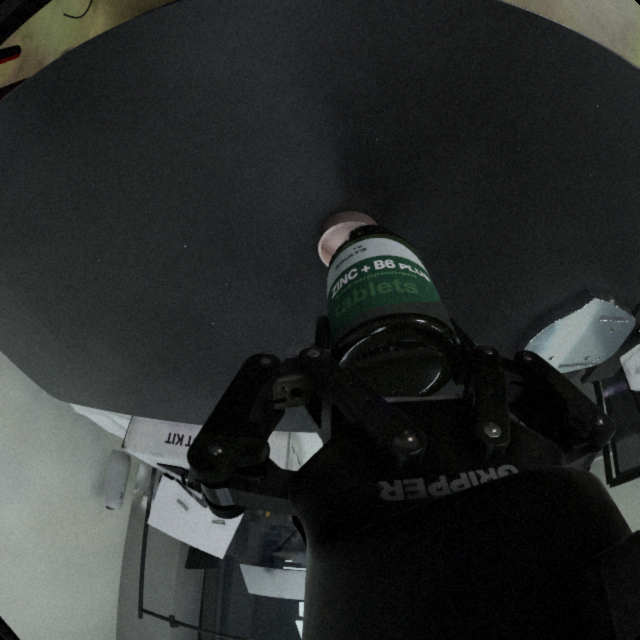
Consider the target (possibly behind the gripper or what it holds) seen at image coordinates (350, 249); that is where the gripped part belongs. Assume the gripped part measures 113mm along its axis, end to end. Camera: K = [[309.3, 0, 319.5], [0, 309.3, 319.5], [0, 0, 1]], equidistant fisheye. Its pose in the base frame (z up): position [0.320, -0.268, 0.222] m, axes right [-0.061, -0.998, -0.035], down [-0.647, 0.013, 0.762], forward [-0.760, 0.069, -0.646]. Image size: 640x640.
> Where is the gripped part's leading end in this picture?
(370, 254)

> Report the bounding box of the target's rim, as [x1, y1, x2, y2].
[321, 224, 380, 271]

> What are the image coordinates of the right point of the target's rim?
(381, 246)

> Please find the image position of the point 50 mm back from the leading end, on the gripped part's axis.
(379, 293)

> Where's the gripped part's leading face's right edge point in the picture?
(401, 250)

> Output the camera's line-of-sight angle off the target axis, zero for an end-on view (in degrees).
37°

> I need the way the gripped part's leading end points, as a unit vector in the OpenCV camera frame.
[0.02, -0.65, 0.76]

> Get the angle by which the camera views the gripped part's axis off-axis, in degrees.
29°

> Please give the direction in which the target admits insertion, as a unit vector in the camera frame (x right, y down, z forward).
[0.04, -0.76, 0.65]

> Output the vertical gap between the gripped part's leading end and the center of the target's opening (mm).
21 mm

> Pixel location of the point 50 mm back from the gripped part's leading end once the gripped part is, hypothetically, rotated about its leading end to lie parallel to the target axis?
(376, 303)

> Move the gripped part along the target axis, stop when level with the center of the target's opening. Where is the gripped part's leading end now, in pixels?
(367, 237)

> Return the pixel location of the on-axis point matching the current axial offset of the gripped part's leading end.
(352, 266)

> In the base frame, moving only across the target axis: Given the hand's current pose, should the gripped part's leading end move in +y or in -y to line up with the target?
+y

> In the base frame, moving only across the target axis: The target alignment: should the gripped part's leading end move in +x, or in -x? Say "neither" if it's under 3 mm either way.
-x

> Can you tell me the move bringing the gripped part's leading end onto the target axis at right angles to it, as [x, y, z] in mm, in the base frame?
[-11.7, 13.4, 0.0]

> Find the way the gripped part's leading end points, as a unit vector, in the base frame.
[-0.16, 0.03, -0.99]

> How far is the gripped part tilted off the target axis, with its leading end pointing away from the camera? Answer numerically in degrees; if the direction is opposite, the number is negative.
9

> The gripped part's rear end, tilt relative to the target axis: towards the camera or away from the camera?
towards

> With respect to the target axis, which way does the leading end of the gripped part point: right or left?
left

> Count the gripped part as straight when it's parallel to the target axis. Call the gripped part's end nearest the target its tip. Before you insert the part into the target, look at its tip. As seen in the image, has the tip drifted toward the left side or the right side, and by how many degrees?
The left side, 2 degrees

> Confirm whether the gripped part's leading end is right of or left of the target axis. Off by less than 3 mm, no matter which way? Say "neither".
right

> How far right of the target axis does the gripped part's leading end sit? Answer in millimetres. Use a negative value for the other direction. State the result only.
15

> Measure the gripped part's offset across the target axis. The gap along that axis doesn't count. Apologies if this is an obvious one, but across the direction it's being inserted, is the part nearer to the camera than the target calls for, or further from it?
nearer

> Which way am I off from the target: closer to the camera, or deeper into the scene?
Closer to the camera.

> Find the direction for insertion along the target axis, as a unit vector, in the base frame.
[0.00, 0.00, -1.00]
